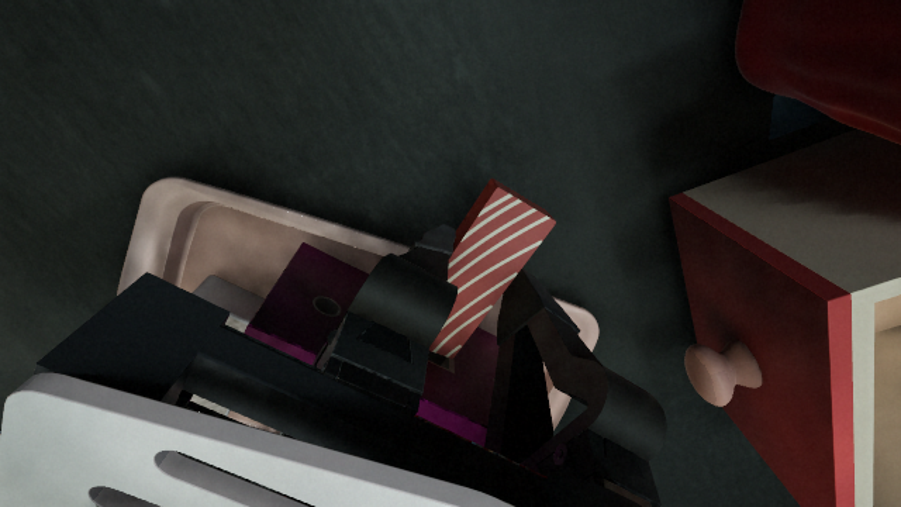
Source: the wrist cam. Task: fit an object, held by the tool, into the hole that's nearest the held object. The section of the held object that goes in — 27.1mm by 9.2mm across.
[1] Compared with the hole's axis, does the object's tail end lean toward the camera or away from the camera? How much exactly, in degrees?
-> 0 deg

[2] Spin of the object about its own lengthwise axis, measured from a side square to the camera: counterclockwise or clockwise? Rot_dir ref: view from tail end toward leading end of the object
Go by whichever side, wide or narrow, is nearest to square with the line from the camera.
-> Counterclockwise

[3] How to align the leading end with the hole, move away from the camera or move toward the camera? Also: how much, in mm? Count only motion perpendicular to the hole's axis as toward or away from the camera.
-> Toward, 0.8 mm

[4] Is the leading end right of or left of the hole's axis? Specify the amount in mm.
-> Left, 0.4 mm

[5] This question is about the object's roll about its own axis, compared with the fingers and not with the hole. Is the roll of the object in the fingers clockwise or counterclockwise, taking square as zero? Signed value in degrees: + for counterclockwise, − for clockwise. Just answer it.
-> +10

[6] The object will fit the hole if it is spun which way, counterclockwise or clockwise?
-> clockwise

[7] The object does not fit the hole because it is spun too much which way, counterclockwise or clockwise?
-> counterclockwise

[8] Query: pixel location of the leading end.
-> (423, 342)

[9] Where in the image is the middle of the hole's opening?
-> (420, 348)

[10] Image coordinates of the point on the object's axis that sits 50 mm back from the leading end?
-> (490, 248)

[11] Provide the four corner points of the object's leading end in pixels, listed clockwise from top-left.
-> (393, 324), (449, 345), (452, 359), (395, 339)

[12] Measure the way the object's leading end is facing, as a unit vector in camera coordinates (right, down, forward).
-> [-0.52, 0.77, 0.36]

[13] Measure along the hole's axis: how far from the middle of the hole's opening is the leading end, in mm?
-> 3.0 mm

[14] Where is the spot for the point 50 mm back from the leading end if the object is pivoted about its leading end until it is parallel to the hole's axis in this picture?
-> (488, 246)

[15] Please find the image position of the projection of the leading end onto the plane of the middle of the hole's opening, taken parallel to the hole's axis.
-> (419, 347)

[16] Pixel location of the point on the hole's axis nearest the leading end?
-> (423, 343)

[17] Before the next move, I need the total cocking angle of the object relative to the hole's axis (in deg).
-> 1 deg
